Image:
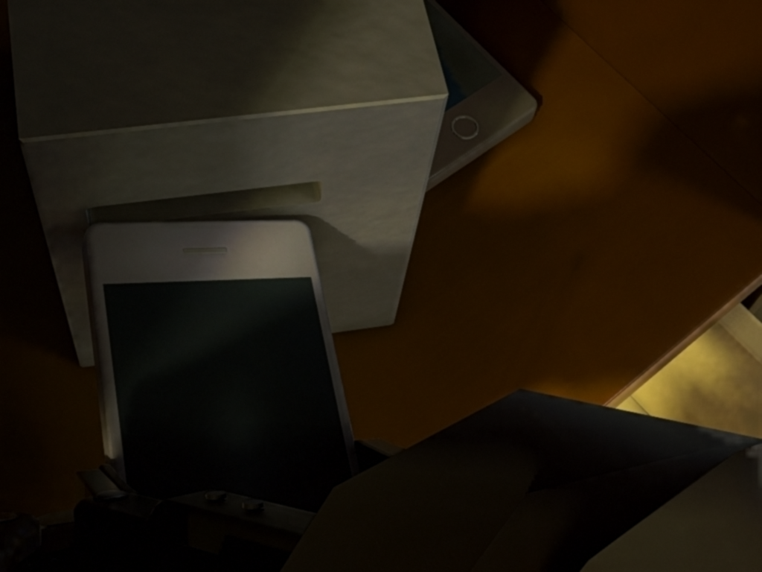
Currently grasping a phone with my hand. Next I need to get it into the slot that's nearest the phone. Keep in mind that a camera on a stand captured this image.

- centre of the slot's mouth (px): [206, 204]
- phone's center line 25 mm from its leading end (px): [213, 323]
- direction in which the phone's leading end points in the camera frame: [-0.21, -0.87, 0.45]
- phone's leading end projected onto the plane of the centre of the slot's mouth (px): [195, 214]
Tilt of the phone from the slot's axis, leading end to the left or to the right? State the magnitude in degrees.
1 degree left
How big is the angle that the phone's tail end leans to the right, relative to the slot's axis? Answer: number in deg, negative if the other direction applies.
1
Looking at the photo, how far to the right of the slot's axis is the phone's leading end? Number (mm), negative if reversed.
-2.7
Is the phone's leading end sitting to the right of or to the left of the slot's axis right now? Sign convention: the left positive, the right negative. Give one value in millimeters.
2.7
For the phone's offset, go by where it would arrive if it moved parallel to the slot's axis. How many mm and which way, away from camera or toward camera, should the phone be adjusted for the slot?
3.6 mm toward the camera.
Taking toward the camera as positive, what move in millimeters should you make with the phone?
3.6 mm
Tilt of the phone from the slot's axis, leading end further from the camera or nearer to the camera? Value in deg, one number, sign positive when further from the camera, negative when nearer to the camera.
0
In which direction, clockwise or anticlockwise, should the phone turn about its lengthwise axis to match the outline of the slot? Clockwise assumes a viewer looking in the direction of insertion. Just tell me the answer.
anticlockwise
